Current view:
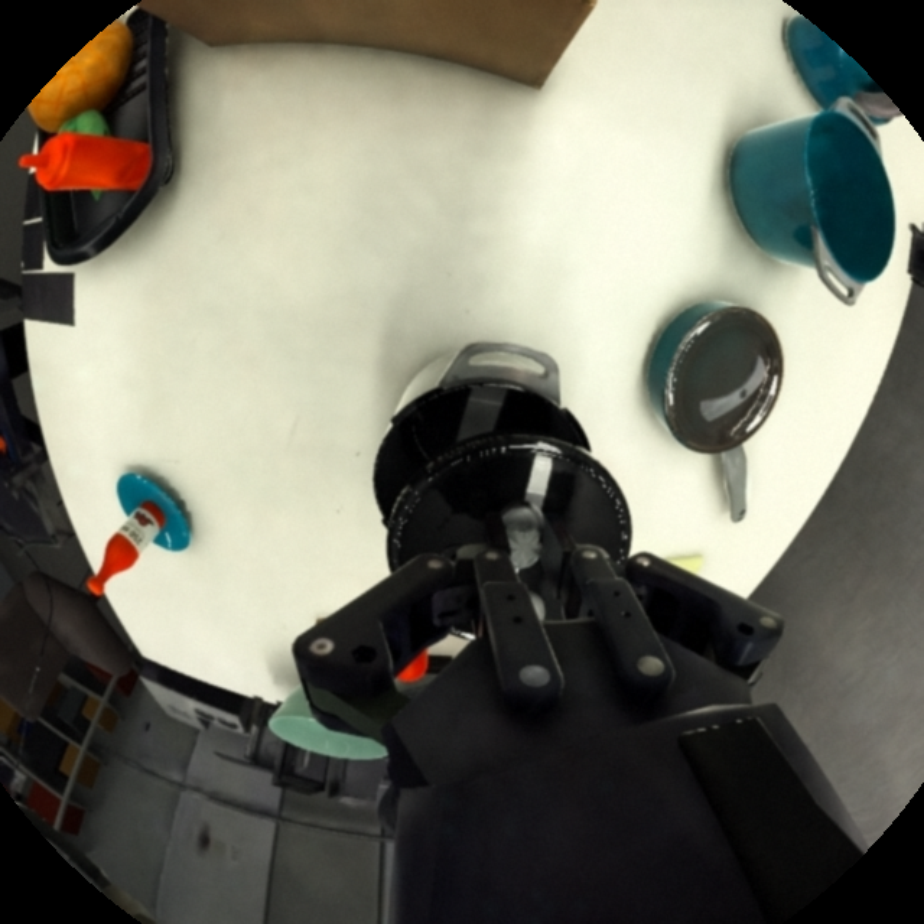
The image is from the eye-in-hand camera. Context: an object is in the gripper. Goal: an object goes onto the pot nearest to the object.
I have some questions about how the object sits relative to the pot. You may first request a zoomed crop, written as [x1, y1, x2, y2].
[220, 260, 660, 700]
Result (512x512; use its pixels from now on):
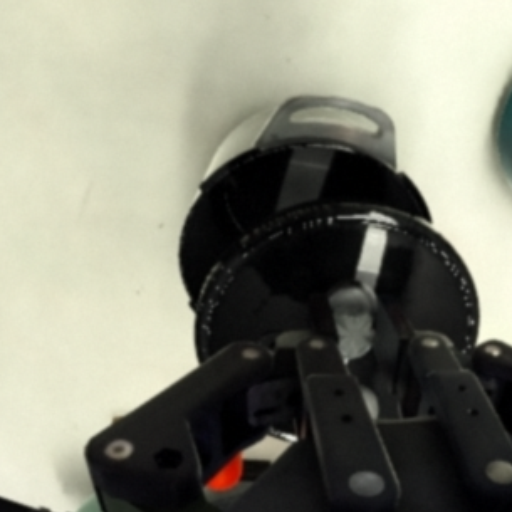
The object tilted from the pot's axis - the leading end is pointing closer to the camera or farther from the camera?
Farther
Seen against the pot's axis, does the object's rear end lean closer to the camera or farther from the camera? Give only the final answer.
Closer
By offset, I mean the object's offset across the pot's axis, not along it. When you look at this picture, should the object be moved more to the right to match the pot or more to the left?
left
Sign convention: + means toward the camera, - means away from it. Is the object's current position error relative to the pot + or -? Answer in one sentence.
The error is -.
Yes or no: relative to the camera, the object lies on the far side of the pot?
Yes
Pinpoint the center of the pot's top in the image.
x=306, y=266
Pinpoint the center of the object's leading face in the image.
x=338, y=333
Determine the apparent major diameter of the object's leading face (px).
276
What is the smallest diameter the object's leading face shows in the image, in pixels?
232
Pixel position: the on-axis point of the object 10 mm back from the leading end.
x=340, y=346
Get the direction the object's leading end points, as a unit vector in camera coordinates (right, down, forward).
[0.01, -0.35, 0.94]
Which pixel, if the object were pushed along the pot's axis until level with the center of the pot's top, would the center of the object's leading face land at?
x=333, y=303
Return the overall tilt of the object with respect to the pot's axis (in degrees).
10
